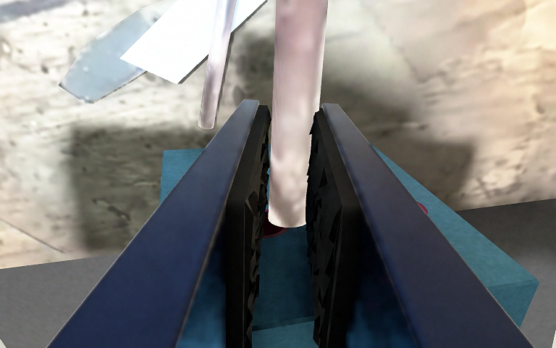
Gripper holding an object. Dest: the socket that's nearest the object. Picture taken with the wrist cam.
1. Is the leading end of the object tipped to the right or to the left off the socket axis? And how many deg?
0°
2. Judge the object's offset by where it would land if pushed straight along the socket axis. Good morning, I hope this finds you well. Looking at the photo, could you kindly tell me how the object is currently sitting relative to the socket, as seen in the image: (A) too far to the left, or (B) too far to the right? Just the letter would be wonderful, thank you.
B
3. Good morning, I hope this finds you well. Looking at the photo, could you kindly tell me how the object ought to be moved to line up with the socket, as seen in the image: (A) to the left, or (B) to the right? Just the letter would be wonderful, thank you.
A
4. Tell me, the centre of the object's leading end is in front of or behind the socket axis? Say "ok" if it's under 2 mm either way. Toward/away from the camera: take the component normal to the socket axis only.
ok
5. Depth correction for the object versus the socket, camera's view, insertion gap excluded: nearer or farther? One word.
farther
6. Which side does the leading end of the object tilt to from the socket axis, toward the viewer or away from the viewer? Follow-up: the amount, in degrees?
toward, 4°
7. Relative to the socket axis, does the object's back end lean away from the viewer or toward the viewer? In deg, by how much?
away, 4°
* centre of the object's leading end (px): (289, 218)
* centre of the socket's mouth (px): (263, 223)
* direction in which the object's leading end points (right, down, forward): [-0.04, 0.93, 0.37]
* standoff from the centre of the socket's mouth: 2.4 mm
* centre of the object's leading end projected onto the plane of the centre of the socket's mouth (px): (288, 226)
